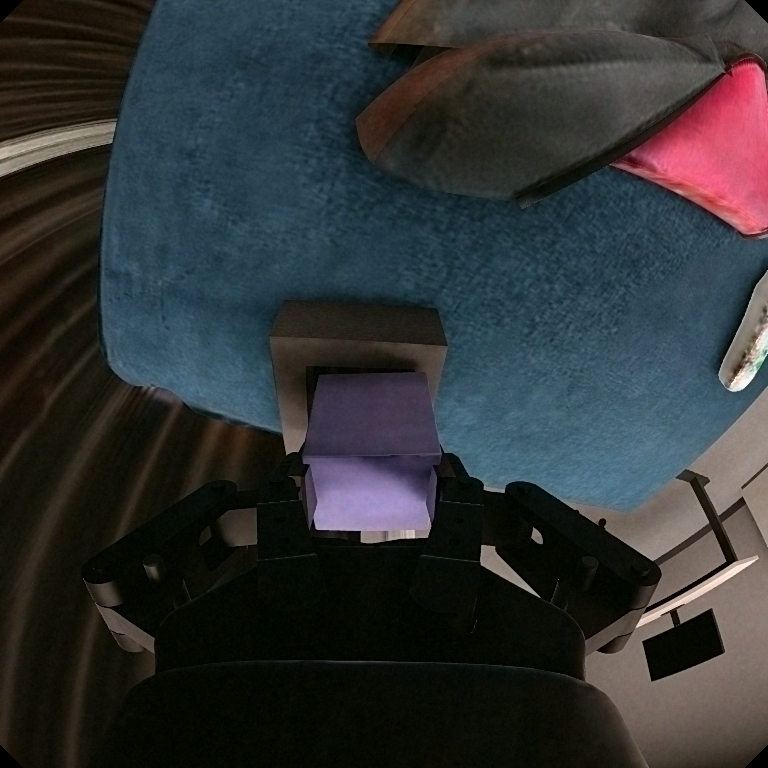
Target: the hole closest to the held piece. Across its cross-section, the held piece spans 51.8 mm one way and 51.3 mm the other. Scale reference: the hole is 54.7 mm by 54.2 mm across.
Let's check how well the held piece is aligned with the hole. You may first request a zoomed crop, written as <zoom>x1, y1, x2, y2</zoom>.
<zoom>250, 310, 480, 540</zoom>
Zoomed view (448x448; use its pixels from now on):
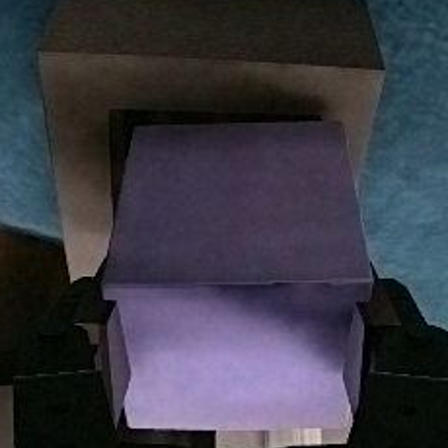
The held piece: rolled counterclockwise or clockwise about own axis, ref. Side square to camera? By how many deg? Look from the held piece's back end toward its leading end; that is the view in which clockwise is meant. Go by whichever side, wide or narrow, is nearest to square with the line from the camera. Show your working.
Across its leading end, its midline runs from (138, 202) to (335, 202)
Square to the camera, that would run from (138, 200) to (335, 204)
So it's rolled about 2° counterclockwise
Answer: counterclockwise, 2°
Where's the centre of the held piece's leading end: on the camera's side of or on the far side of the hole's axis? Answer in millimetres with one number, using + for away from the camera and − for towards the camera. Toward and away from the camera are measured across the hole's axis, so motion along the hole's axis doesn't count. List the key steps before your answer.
Leading end at (237, 202), hole at (208, 189)
Gap along the axis ≈ 8.2 mm
Pushed straight in, it lands at (237, 180)
Its miss has a component of 9.8 px towards the camera
Scale that way ≈ 2.68 px/mm
Offset = 9.8 / 2.68 = 3.7 mm
Answer: -3.7
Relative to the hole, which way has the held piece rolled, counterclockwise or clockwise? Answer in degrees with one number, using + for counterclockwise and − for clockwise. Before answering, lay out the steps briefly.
Across its leading end, its midline runs from (138, 202) to (335, 202)
Matched to the hole, that would run from (138, 196) to (335, 207)
So it's rolled about 4° counterclockwise
Answer: 4
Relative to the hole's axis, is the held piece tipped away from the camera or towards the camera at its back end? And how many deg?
towards, 5°
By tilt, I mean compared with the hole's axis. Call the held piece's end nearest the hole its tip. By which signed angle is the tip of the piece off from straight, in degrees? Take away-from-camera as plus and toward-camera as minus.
+5°
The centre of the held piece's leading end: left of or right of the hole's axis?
right
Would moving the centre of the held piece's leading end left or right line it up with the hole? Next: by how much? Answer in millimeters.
left, 7.7 mm
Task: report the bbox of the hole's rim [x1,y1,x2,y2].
[103, 104, 322, 258]
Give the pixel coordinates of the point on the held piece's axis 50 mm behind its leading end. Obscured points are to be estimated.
(234, 359)
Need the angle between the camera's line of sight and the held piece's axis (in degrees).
41°
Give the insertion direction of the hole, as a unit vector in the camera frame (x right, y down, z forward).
[-0.02, -0.65, 0.76]
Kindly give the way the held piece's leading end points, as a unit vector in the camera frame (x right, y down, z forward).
[-0.01, -0.59, 0.81]
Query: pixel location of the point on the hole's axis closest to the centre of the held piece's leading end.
(207, 211)
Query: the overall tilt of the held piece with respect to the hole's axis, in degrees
5°
